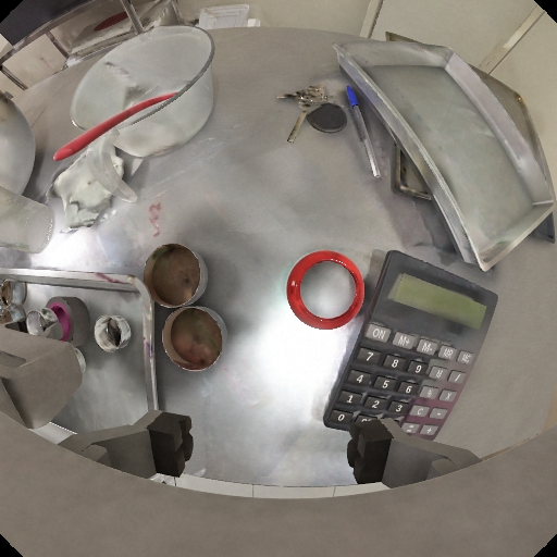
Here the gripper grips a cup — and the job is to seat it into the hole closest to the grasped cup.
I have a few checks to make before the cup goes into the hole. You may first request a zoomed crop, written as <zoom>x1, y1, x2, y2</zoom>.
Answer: <zoom>0, 280, 110, 390</zoom>
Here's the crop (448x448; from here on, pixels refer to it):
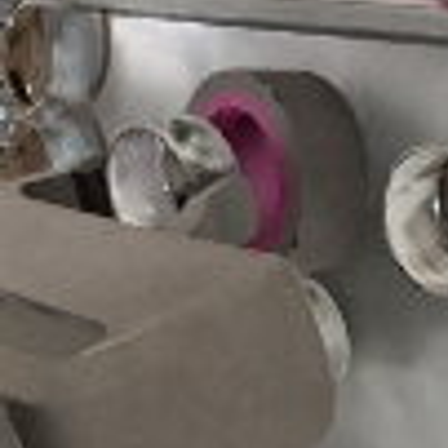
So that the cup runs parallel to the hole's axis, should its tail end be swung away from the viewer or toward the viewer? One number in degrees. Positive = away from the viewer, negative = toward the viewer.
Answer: 2
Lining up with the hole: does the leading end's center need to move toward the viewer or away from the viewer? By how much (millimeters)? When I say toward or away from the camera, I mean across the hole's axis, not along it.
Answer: Can't tell exactly from this view: somewhere between 8.0 mm toward and 2.0 mm away. I'd look again from closer, or from another side.
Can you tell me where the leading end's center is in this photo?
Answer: (202, 179)
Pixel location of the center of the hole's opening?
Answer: (234, 176)
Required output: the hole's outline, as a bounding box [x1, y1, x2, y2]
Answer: [194, 107, 277, 246]
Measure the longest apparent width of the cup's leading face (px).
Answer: 133 px
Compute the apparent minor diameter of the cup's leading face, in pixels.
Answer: 77 px
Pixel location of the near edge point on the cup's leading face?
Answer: (243, 174)
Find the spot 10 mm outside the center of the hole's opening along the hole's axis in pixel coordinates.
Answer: (211, 178)
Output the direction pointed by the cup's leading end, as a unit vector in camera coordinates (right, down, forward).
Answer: [-0.07, -0.12, 0.99]
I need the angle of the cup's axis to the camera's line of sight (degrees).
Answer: 49°
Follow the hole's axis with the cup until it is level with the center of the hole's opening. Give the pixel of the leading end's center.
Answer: (233, 176)
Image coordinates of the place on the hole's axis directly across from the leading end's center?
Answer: (202, 179)
